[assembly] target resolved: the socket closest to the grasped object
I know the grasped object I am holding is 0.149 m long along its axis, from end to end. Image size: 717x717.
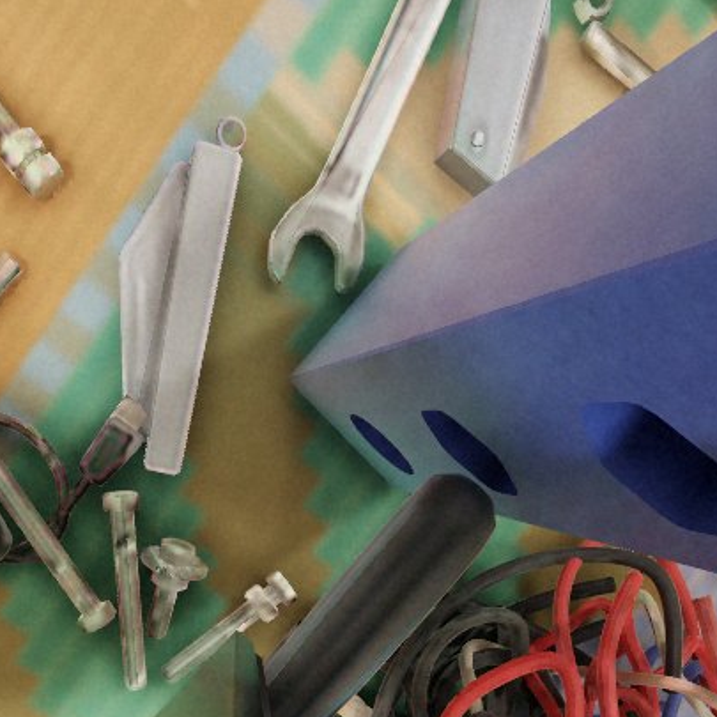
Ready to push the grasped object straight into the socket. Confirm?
No. Swing the grasped object's rear end 2 deg to the far side, pivoting on its leading end. Shift the grasped object 0.46 cm left and 0.40 cm to the far side. Then push it straight in.
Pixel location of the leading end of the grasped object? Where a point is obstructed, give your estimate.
(476, 487)
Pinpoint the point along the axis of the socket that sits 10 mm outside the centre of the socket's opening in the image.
(427, 499)
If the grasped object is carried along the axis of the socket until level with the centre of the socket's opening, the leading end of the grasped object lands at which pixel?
(494, 467)
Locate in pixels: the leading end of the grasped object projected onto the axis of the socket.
(451, 472)
